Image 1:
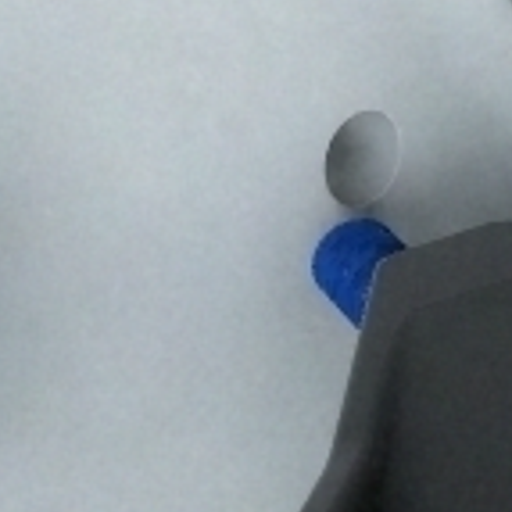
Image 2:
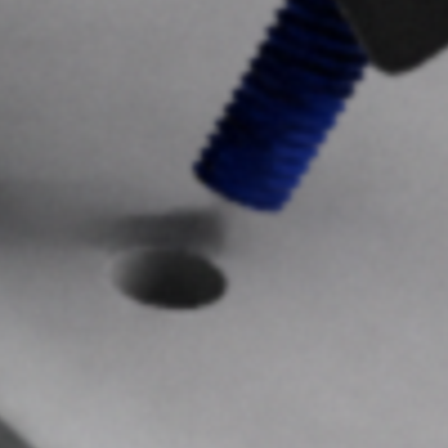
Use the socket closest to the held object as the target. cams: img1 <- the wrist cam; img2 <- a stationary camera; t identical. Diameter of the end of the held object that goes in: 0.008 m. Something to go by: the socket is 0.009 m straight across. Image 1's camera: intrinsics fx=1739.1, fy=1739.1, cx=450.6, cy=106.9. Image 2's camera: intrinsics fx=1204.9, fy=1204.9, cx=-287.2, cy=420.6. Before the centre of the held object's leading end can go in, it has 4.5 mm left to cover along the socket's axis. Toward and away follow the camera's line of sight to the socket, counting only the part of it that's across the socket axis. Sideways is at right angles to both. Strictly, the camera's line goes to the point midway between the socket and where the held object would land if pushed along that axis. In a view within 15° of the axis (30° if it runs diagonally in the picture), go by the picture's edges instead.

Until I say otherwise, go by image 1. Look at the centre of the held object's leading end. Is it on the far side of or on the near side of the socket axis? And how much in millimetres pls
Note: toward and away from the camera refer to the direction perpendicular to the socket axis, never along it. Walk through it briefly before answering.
Image 1: leading end at (352, 256), socket at (364, 159)
Image 2: leading end at (236, 189), socket at (166, 275)
Let g be the gap along the axis, d the offset away from image 1's camera, and s the offset downward in image 1
s ≈ 8.6 mm
In image 1 it looks 2.0 mm out along the axis: 0.69 g + 0.72 d - 0.03 s = 2.0
In image 2 it looks 3.7 mm across the axis (right is positive): -0.96 d + 0.3 s = 3.7
Solving: g = 4.5 mm, d = -1.2 mm
So: Near side, 1.2 mm

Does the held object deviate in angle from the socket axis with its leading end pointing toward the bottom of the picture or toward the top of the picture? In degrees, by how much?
Up, 13 deg

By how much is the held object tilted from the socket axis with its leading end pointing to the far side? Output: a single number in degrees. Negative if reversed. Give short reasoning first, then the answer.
Leading end at (352, 256)
10 mm back along its center line: (400, 306)
If it were straight, that would be at (427, 288)
The difference has a component of 14.8 px to the near side
At about 8.02 px/mm, that's 14.8 / 8.02 = 1.8 mm
Its back end leans asin(1.8 / 10) = 10° that way, so its leading end points to the far side
So: 10
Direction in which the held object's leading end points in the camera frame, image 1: [-0.46, -0.36, 0.81]
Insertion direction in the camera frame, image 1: [-0.68, -0.21, 0.70]
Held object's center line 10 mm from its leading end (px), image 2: (302, 73)
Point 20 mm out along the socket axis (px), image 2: (226, 34)
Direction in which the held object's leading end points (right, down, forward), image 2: [-0.25, 0.77, 0.58]
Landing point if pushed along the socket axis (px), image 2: (223, 236)
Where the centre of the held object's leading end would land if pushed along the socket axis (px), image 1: (320, 242)

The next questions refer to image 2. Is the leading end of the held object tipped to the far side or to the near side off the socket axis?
Near side

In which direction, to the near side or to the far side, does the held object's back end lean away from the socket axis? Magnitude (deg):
Far side, 10 deg
